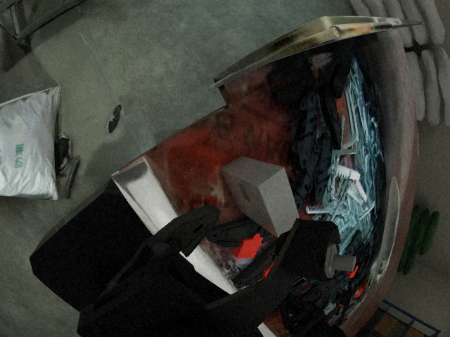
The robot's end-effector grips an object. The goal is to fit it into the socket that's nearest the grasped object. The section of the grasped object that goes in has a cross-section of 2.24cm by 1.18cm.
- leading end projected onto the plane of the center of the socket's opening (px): (241, 191)
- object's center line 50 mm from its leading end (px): (179, 240)
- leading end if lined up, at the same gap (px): (218, 209)
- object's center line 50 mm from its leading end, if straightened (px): (176, 234)
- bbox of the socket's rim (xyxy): [236, 181, 250, 202]
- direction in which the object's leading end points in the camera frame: [0.71, -0.57, 0.42]
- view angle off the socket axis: 73°
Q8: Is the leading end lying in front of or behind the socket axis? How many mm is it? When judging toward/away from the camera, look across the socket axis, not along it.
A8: Can't tell exactly from this view: somewhere between 5.0 mm in front and 10.0 mm behind. I'd look again from closer, or from another side.
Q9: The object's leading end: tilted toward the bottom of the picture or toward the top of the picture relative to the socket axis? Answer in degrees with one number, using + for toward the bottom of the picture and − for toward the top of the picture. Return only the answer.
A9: -7
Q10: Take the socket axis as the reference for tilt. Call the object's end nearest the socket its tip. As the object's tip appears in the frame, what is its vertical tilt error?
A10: Tip tilted up
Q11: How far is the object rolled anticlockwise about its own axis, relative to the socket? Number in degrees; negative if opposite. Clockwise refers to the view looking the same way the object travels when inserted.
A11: -19
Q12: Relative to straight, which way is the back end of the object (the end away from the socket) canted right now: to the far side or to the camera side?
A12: Camera side
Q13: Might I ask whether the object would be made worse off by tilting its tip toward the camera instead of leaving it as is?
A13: No
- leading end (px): (217, 208)
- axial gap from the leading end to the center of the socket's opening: 31.5 mm
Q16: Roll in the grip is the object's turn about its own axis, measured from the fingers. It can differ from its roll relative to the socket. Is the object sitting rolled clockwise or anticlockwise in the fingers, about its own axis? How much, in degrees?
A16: clockwise, 21°
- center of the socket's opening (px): (243, 192)
